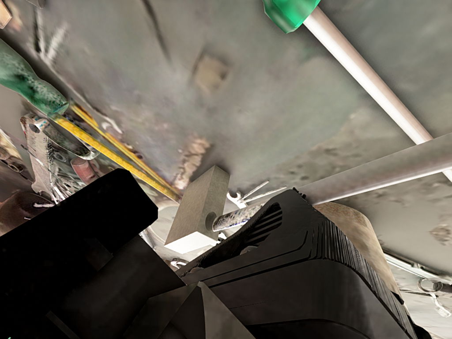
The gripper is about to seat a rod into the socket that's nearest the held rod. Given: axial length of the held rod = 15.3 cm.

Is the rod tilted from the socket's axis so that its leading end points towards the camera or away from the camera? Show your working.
Leading end at [215, 224]
50 mm back along its center line: [256, 211]
If it were straight, that would be at [259, 205]
The difference has a component of 4.8 px towards the camera
At about 0.89 px/mm, that's 4.8 / 0.89 = 5.4 mm
Its tail end leans asin(5.4 / 50) = 6° that way, so its leading end points away from the camera
Answer: Away
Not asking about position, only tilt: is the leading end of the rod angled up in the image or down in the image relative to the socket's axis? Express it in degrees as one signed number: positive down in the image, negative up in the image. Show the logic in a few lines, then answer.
Leading end at [215, 224]
50 mm back along its center line: [256, 211]
If it were straight, that would be at [259, 205]
The difference has a component of 4.6 px down in the image
At about 1.54 px/mm, that's 4.6 / 1.54 = 3.0 mm
Its tail end leans asin(3.0 / 50) = 3° that way, so its leading end points up in the image
Answer: -3
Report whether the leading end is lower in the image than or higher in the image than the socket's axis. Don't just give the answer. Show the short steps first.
Leading end at [215, 224], socket at [211, 221]
Gap along the axis ≈ 1.4 mm
Pushed straight in, it lands at [214, 224]
Its miss has a component of 4.8 px down in the image
Scale that way ≈ 1.21 px/mm
Offset = 4.8 / 1.21 = 4.0 mm
Answer: Lower
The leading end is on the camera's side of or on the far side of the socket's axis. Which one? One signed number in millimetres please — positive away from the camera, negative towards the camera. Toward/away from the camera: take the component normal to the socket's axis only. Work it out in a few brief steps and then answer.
Leading end at [215, 224], socket at [211, 221]
Gap along the axis ≈ 1.4 mm
Pushed straight in, it lands at [214, 224]
Its miss has a component of 1.7 px away from the camera
Scale that way ≈ 0.92 px/mm
Offset = 1.7 / 0.92 = 1.8 mm
Answer: 1.8
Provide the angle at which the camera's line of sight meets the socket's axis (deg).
39°
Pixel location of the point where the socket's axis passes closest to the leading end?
[212, 220]
